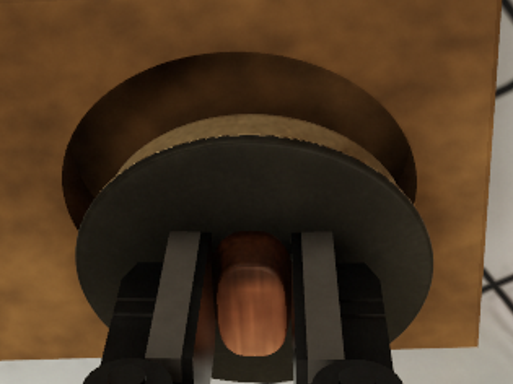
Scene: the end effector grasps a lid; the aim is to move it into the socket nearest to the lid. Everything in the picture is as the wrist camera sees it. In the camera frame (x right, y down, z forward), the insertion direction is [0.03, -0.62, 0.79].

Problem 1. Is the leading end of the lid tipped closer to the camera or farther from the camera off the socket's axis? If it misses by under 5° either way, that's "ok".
ok
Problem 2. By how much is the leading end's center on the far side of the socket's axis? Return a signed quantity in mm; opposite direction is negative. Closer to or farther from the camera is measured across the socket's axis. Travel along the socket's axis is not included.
5.2
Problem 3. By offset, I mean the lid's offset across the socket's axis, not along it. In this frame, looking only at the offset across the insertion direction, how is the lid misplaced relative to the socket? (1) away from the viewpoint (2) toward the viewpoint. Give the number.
1
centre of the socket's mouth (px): [238, 190]
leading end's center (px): [254, 224]
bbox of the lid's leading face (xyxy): [103, 110, 407, 323]
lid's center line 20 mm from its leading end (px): [251, 314]
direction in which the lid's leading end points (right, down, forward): [0.05, -0.62, 0.78]
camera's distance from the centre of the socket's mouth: 22.6 cm
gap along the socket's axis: 3.1 mm
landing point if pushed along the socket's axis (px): [254, 211]
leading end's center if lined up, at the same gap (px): [238, 203]
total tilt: 1°
